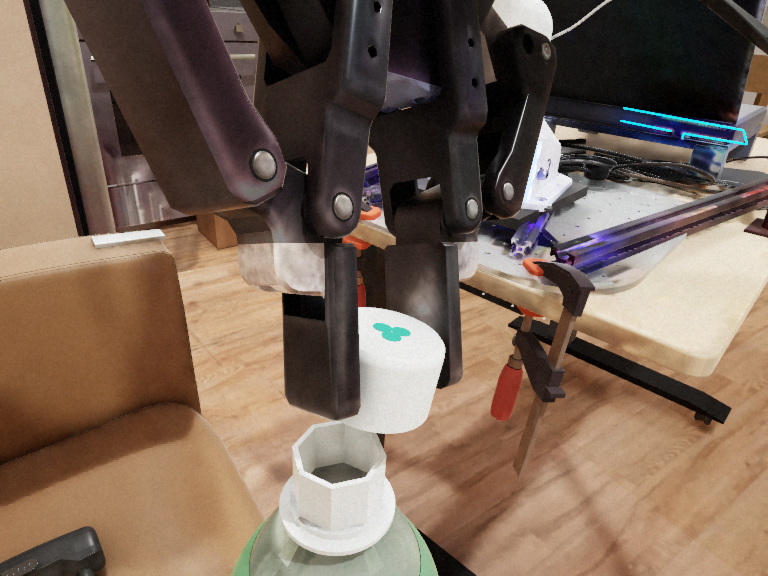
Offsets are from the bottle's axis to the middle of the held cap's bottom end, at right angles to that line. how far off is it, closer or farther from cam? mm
farther, 4 mm

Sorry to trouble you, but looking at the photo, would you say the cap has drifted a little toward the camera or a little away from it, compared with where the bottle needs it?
away

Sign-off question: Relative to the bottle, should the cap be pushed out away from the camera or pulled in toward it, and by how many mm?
In toward the camera, 4 mm

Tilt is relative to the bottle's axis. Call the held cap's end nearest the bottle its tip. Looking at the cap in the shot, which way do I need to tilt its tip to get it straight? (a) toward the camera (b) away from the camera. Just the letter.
b

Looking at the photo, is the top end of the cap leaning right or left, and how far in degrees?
Right, 10°

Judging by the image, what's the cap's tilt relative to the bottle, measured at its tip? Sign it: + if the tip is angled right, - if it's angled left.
-10°

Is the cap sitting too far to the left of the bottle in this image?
No

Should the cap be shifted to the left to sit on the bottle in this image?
Yes

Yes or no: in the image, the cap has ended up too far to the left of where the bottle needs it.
No
